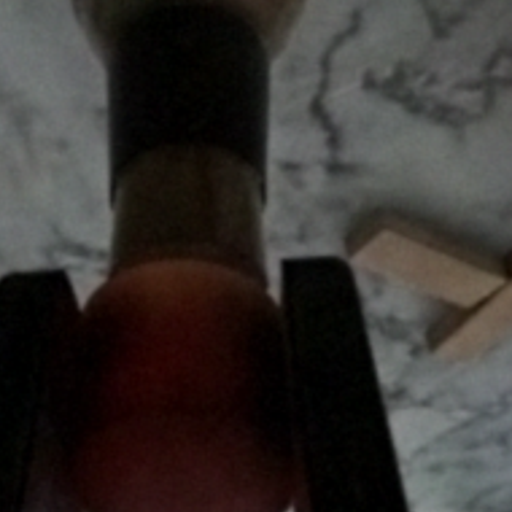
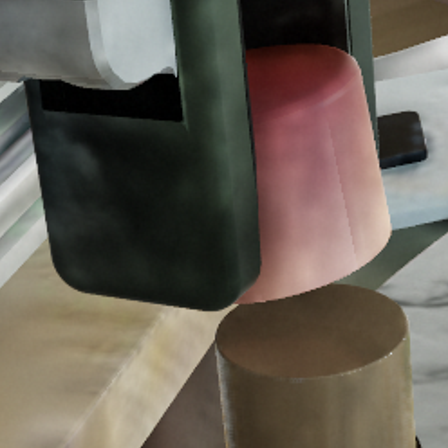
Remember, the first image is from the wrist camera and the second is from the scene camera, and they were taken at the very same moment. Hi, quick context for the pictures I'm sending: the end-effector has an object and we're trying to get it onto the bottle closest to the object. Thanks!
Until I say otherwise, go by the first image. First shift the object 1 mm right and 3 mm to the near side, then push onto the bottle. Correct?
No. That move goes the wrong way. Swing the object's rear end 9° to the far side, pivoting on its leading end. Shift the object 1 mm right and 3 mm to the far side. Then slide it straight on.
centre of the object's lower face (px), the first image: (181, 339)
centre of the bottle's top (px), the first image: (187, 295)
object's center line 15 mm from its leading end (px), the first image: (176, 446)
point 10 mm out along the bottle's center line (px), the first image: (187, 360)
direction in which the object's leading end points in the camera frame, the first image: [0.07, -0.65, 0.76]
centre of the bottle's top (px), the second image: (311, 327)
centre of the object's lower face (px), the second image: (278, 251)
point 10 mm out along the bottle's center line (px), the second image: (305, 246)
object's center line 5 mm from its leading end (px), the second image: (267, 209)
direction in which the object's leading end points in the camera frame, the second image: [0.20, 0.92, 0.35]
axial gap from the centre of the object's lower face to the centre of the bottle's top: 9 mm
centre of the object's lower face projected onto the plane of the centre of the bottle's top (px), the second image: (284, 325)
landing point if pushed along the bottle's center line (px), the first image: (181, 280)
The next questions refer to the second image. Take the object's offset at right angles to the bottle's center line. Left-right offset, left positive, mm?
3 mm
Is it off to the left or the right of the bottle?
left
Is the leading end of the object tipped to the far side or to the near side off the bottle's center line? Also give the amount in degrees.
near side, 4°
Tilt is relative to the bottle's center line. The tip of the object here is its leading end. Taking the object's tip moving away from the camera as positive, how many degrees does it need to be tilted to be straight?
4°
